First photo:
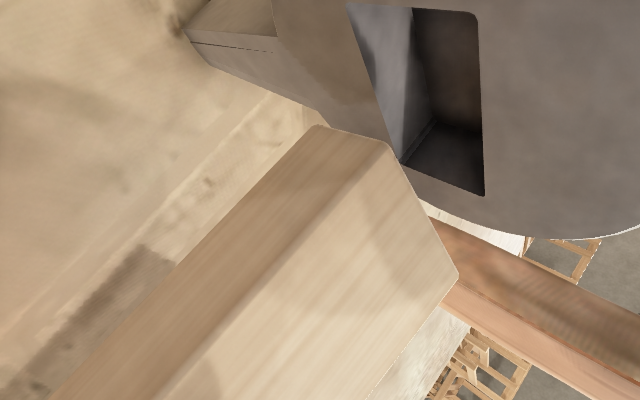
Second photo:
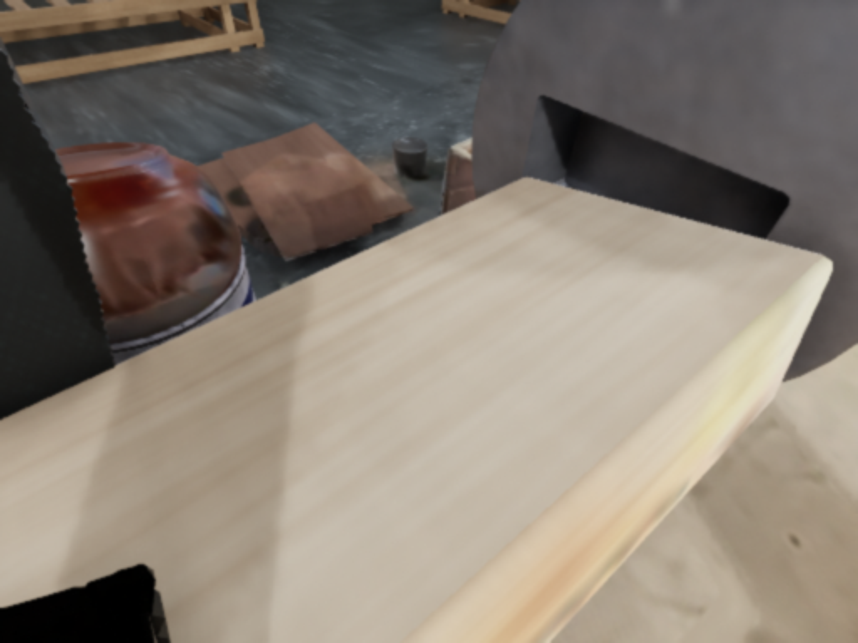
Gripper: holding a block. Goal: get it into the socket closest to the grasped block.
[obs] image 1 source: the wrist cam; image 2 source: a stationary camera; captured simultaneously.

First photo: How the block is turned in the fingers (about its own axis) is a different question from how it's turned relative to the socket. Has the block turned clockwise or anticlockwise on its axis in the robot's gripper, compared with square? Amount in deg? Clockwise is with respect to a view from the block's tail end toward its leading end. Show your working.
Across its leading end, its midline runs from (360, 189) to (433, 221)
Square in the fingers, that would run from (360, 189) to (433, 220)
So it's rolled about 0°
So: 0 degrees
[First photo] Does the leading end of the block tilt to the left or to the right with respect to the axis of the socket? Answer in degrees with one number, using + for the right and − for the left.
3
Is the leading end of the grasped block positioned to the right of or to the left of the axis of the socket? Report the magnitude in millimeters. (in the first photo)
6.3 mm right
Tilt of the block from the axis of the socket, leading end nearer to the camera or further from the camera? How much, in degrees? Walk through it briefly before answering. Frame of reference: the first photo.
If it were straight, the block would be seen about 71° from end-on
It's seen about 72° from end-on
Its tail end leans 72 - 71 = 1° further from the camera, so its leading end points nearer to the camera
So: 1 degree nearer
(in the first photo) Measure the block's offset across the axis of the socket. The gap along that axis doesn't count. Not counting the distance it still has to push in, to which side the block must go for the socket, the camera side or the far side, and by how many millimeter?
To the camera side, 12.4 mm.
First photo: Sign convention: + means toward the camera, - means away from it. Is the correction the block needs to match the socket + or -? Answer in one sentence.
The correction is +.
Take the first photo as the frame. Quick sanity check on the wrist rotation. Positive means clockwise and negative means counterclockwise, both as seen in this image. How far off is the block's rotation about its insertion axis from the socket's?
-13°
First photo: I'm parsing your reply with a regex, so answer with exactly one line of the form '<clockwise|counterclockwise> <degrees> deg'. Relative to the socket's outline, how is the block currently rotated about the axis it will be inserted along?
counterclockwise 13 deg
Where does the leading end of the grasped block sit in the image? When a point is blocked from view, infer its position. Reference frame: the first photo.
(393, 203)
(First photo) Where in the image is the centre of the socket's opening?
(424, 114)
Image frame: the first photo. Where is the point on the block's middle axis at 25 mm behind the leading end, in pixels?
(322, 286)
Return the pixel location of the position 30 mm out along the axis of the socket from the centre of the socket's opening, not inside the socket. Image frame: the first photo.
(338, 224)
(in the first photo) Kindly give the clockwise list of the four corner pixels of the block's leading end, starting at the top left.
(313, 120), (390, 139), (462, 276), (394, 239)
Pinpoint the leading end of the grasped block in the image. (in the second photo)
(635, 272)
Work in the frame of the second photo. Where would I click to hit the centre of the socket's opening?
(620, 201)
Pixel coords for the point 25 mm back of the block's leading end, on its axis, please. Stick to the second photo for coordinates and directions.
(526, 346)
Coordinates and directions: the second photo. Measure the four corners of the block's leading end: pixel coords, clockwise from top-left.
(525, 173), (842, 255), (775, 399), (527, 281)
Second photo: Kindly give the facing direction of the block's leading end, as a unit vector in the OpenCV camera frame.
[0.79, -0.46, 0.41]
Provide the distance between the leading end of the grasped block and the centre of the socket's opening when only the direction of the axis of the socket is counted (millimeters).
15.7
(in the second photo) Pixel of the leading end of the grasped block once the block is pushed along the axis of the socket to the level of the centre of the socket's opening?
(685, 239)
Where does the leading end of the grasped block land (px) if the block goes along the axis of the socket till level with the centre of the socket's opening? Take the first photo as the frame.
(430, 153)
